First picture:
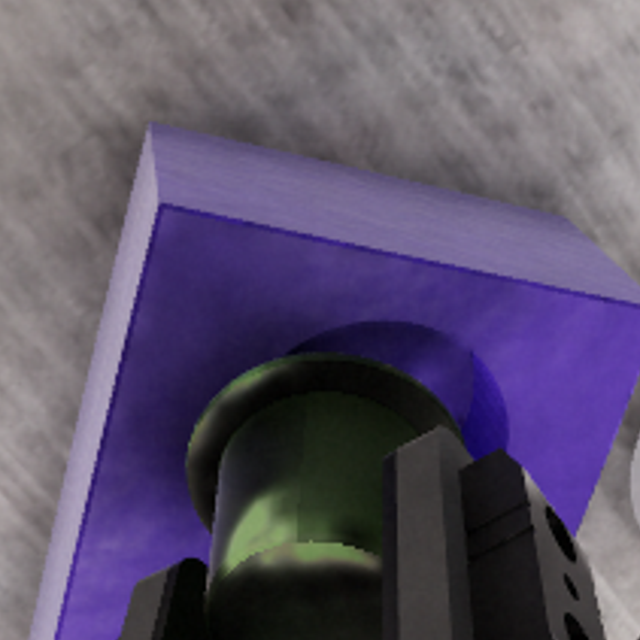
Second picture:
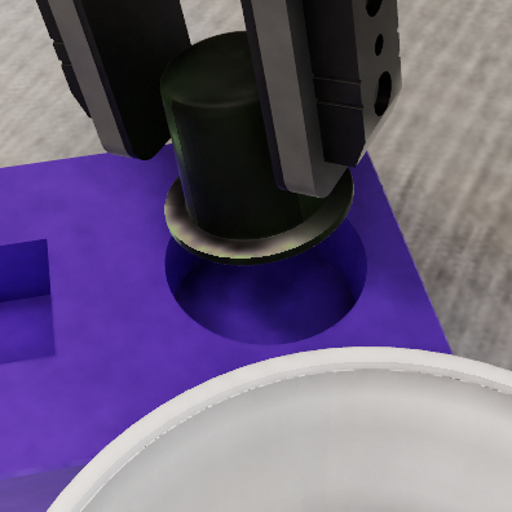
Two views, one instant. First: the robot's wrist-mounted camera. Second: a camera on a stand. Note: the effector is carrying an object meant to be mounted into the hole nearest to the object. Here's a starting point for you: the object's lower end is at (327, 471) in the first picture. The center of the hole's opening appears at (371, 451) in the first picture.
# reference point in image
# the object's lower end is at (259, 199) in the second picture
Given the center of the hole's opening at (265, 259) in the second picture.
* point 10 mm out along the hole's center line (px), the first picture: (387, 490)
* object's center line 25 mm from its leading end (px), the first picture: (318, 606)
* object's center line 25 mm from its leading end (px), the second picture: (233, 83)
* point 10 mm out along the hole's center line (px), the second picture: (266, 223)
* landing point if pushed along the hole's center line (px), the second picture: (258, 229)
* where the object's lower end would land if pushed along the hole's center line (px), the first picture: (317, 440)
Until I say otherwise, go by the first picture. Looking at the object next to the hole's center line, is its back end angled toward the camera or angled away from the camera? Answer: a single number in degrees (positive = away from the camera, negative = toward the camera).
2
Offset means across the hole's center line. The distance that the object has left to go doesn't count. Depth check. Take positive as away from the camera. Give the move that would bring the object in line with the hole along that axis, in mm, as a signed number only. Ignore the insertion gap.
+4
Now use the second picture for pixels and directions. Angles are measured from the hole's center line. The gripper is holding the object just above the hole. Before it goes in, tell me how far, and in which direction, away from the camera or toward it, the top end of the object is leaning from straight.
7 degrees, away from the camera
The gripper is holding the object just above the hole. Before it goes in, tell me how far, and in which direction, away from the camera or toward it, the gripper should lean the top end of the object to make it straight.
7 degrees, toward the camera
